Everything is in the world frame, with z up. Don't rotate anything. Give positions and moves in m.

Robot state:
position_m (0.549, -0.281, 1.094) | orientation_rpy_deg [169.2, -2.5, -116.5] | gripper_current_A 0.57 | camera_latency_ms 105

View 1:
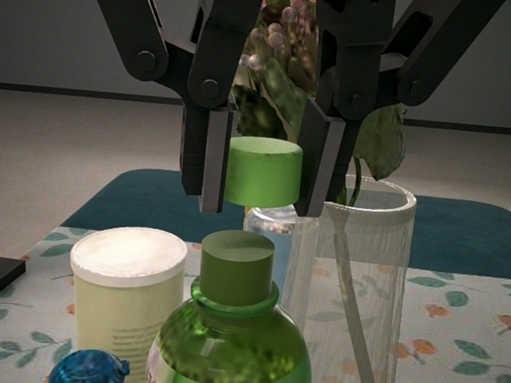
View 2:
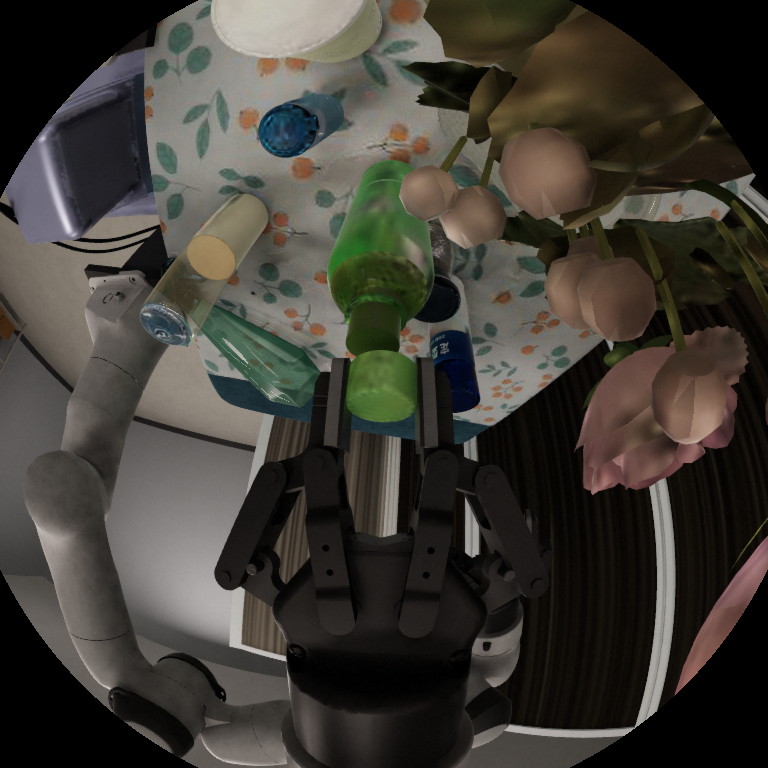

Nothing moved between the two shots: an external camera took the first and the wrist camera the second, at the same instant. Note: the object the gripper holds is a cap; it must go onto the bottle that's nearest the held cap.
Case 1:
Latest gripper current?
0.57 A

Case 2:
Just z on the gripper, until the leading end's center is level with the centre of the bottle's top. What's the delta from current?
(0.000, 0.000, -0.017)
